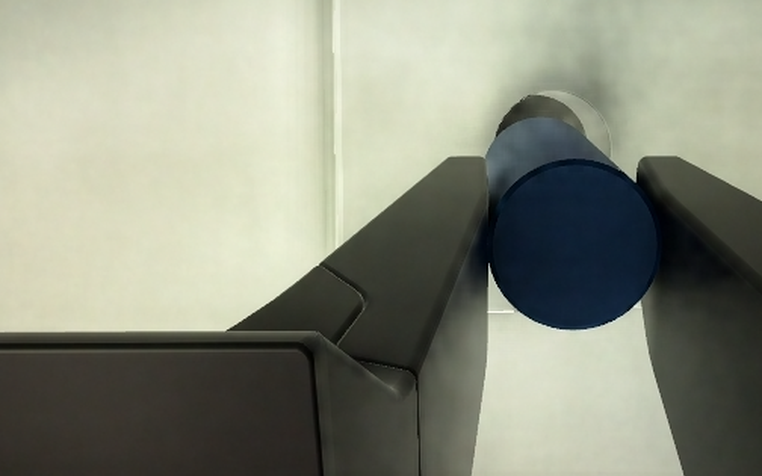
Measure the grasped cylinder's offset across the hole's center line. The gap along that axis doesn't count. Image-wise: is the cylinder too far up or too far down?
Too far down
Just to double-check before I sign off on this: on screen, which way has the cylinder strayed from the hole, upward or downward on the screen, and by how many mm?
Downward, 3.5 mm
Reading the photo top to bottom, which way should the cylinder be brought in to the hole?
Toward the top
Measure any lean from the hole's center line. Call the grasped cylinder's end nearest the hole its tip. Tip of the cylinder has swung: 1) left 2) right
2
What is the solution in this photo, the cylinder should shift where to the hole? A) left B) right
B
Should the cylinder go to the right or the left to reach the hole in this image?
The right
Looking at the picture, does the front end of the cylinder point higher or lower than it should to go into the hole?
higher
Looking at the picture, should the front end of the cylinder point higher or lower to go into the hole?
lower
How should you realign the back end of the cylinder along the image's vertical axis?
Tilt it up
